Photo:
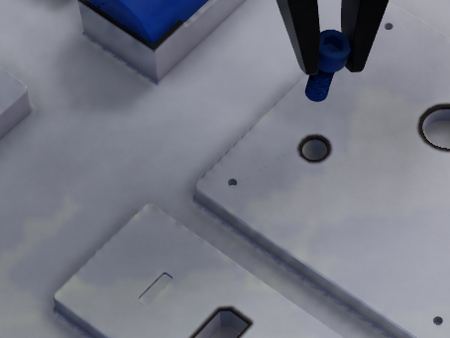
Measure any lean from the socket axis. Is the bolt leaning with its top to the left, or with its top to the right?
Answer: Top to the right

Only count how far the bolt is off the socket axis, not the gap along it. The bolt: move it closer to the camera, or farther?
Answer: Closer

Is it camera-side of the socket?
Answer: No.

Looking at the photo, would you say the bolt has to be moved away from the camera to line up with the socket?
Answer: No
